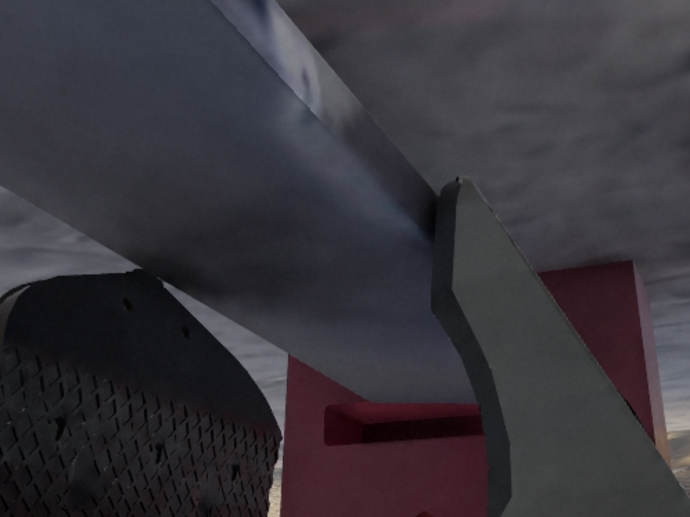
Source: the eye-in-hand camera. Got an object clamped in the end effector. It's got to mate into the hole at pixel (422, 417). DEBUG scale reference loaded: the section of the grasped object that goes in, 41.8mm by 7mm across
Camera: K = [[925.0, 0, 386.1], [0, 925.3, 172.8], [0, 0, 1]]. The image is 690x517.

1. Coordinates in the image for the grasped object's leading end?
(472,387)

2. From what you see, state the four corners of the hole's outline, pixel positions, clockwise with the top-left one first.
(324,405), (527,386), (530,431), (323,446)

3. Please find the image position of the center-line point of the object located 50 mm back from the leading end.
(375,306)

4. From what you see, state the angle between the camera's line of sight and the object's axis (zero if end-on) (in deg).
22°

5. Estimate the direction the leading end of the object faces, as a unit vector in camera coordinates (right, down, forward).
[0.37, 0.43, 0.83]

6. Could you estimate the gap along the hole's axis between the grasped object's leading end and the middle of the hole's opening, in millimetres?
3 mm

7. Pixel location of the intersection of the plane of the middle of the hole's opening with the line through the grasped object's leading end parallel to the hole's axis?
(477,390)

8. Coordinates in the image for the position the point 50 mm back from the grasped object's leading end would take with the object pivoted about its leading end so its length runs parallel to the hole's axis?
(372,309)

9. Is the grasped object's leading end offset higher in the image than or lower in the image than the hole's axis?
higher

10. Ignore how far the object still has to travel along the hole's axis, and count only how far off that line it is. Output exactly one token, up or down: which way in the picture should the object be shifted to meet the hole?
down

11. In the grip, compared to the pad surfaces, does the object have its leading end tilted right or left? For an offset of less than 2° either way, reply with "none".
none

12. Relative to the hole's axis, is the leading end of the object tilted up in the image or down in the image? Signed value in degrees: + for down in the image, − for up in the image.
0

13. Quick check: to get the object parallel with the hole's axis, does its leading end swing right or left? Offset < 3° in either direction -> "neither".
neither

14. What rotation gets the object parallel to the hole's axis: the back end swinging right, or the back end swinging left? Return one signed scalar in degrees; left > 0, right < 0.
0

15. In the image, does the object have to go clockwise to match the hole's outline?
No.

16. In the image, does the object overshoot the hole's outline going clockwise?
Yes.

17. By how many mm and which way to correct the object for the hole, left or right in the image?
11 mm left

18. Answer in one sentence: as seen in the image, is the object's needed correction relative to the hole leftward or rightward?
Its needed correction is leftward.
